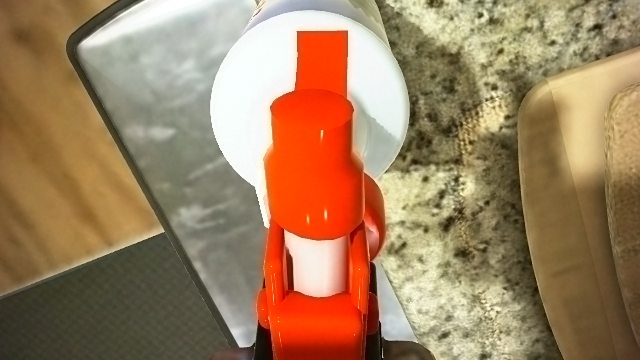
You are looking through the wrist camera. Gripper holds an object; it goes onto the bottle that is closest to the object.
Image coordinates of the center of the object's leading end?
(329, 206)
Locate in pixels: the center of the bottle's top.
(301, 205)
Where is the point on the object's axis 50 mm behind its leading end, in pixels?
(324, 333)
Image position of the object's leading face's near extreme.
(332, 162)
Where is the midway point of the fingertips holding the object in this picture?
(324, 290)
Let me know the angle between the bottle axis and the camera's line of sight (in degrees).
27°
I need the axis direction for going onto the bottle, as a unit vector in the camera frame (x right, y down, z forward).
[0.02, -0.42, 0.91]
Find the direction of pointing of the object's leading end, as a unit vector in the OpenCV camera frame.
[0.04, -0.59, 0.80]
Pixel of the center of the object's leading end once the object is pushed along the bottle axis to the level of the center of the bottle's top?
(329, 197)
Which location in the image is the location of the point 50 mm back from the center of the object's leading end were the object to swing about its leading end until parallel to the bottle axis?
(328, 301)
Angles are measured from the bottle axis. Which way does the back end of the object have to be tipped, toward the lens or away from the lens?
Toward the lens
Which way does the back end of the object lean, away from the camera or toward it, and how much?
Away from the camera, 12 degrees.
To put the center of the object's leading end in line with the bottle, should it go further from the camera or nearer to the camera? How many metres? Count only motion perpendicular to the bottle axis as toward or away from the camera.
Further, 0.003 m
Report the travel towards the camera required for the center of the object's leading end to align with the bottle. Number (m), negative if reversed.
-0.003
